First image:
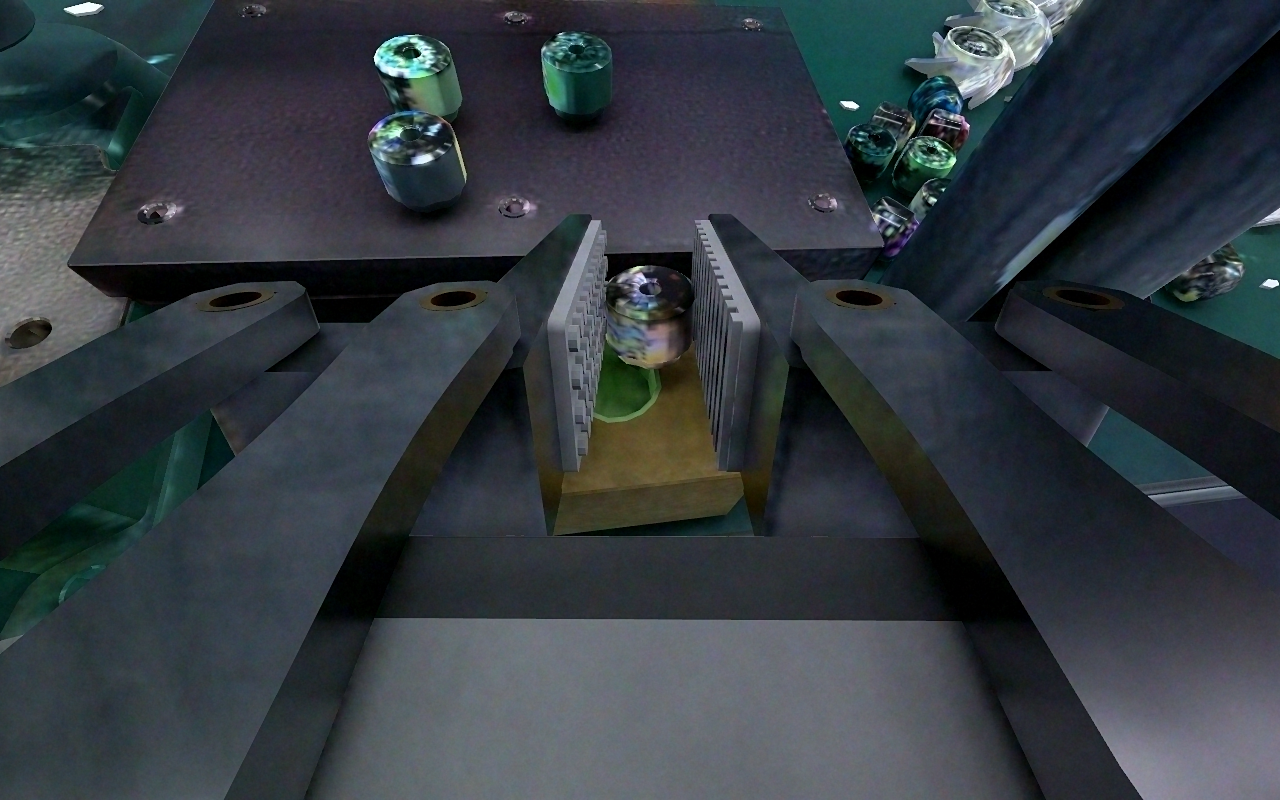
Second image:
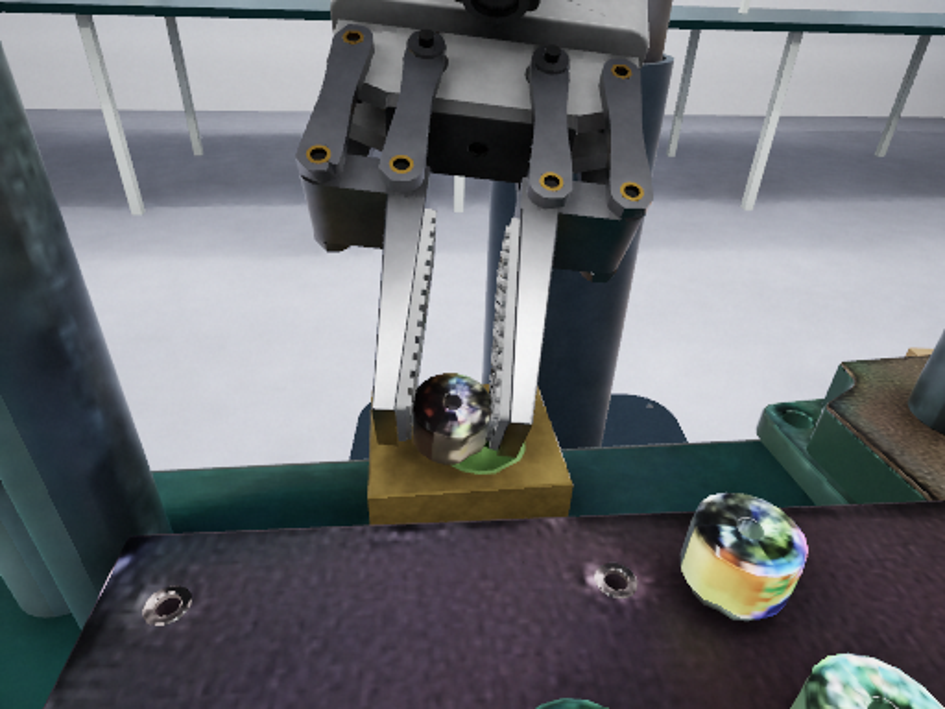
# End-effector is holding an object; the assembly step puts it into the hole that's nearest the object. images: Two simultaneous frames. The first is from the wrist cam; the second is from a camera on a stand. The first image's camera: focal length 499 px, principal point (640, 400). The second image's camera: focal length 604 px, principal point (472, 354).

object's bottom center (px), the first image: (649, 351)
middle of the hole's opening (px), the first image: (611, 376)
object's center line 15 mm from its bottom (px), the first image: (650, 295)
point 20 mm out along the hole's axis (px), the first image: (613, 323)
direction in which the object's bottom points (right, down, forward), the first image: [0.01, 0.69, 0.73]
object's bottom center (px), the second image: (447, 441)
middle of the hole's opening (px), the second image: (480, 442)
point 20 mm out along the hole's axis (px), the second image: (483, 380)
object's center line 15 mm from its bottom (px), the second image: (452, 406)
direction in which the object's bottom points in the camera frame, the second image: [-0.10, 0.66, 0.74]
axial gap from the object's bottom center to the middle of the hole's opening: 4 mm
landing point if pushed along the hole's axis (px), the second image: (447, 453)
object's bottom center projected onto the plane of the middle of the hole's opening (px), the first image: (648, 360)
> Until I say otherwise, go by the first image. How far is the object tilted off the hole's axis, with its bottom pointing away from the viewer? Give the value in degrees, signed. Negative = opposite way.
-15
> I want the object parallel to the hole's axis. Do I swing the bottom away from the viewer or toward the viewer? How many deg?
away, 15°
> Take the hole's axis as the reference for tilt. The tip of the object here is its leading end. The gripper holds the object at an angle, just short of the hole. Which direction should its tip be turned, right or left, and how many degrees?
Left, 6 degrees
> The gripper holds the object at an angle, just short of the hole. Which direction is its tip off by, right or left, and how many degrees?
Right, 6 degrees
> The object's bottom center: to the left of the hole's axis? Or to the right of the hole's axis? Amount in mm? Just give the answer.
right, 8 mm
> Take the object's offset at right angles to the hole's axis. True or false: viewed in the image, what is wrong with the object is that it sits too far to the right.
True
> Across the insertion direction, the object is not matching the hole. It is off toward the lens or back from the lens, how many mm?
Back from the lens, 5 mm.
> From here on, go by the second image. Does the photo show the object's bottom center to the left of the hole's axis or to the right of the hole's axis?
left
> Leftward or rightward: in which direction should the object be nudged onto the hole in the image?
Rightward
